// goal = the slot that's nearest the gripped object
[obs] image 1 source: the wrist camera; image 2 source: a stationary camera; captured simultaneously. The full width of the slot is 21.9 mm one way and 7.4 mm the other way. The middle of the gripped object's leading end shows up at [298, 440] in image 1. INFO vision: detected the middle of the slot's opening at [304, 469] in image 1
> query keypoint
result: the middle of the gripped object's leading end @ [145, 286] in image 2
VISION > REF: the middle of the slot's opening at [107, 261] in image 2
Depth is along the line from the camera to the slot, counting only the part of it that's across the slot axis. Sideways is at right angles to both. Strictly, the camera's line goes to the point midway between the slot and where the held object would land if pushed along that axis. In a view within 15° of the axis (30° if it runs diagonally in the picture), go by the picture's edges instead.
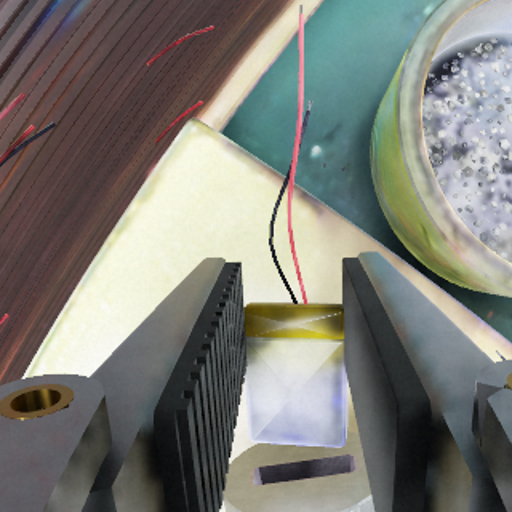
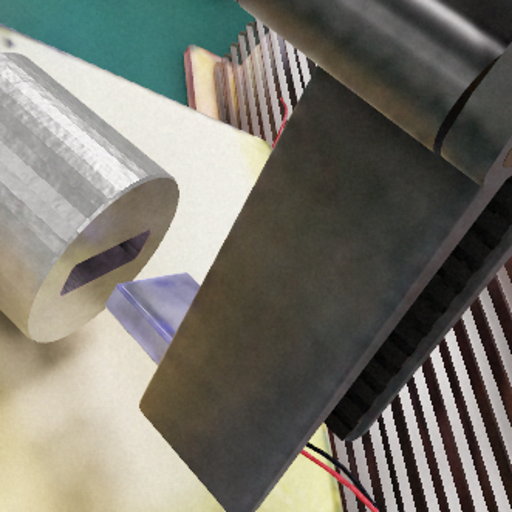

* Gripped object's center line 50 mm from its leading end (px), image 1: [290, 192]
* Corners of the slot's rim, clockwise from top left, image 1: [254, 467], [352, 453], [356, 471], [253, 485]
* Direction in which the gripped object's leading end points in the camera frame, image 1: [0.04, 0.94, 0.34]
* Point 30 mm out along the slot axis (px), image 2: [240, 383]
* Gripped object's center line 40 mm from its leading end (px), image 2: [322, 474]
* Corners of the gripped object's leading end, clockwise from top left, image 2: [116, 280], [186, 268], [171, 291], [99, 306]
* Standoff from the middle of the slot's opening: 8.2 mm
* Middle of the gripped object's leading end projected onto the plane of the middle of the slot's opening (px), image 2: [110, 255]
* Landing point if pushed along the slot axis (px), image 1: [303, 473]
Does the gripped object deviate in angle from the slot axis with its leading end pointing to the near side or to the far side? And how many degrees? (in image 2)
Far side, 5.7 deg
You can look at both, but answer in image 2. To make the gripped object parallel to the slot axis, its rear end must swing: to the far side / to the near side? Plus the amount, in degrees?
Far side, 5.7 deg
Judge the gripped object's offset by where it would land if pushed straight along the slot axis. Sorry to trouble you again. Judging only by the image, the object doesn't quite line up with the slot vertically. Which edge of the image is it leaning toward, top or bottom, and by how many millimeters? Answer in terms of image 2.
Top, 1.2 mm
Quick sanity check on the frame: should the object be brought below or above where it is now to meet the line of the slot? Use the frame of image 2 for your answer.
Below
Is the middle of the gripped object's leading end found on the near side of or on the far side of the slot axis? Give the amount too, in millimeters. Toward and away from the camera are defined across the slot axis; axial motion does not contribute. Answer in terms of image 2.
Near side, 0.9 mm
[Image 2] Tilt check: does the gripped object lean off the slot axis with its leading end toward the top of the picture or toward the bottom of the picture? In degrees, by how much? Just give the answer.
Up, 4.2 deg
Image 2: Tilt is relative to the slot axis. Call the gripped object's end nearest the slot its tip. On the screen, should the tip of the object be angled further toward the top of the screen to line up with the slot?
No
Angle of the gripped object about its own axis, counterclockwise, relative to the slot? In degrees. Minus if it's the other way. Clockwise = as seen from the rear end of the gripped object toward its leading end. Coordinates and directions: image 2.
-10.6
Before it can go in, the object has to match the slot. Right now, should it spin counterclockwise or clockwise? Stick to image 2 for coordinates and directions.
counterclockwise
